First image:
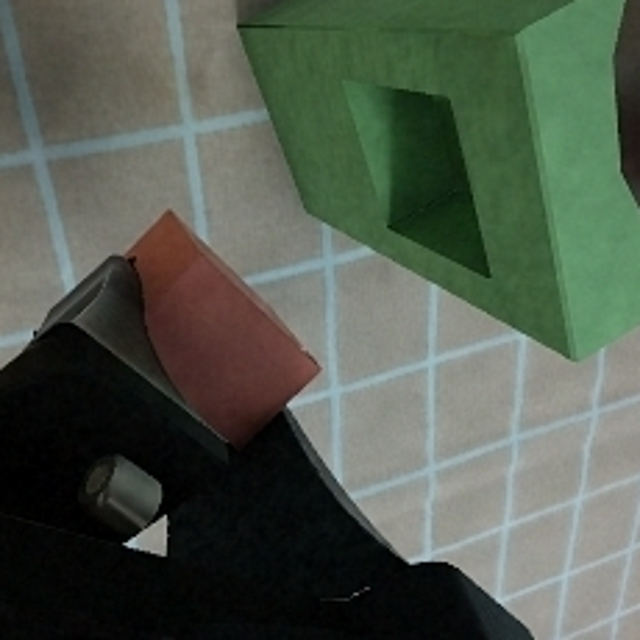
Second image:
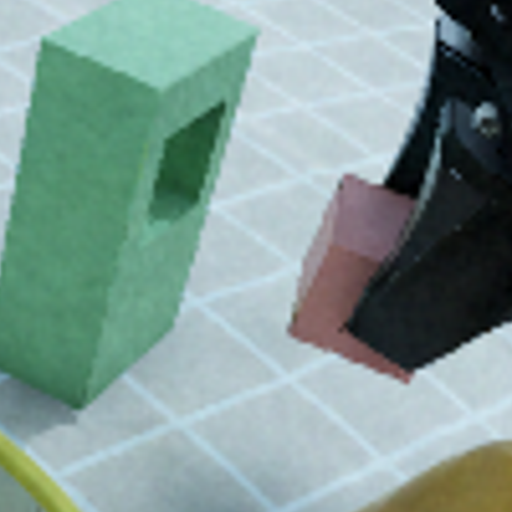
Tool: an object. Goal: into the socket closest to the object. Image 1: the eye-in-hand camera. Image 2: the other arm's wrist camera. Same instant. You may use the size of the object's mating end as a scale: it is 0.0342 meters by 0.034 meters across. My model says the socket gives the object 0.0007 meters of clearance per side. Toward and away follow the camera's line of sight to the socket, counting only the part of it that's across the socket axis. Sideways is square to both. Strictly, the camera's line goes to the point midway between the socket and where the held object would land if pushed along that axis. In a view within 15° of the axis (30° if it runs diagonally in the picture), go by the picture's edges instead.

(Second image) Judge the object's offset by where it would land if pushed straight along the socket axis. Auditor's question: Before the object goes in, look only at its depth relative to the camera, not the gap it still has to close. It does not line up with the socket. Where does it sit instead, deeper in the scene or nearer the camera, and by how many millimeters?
Deeper in the scene, 9 mm
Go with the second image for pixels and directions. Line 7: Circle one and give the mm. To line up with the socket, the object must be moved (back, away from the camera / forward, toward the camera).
Forward, toward the camera, 9 mm
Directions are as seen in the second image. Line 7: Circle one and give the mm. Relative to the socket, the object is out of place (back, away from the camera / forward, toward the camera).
Back, away from the camera, 9 mm
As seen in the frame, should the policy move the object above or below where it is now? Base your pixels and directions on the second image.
Above
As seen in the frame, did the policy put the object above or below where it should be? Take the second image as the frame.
Below
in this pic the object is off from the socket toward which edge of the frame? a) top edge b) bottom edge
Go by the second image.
b
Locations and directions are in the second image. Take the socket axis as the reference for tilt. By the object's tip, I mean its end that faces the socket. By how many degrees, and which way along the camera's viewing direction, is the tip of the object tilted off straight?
18° toward the camera
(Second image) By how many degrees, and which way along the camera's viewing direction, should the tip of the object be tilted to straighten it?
18° away from the camera
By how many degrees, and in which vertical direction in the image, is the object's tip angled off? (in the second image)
6° down
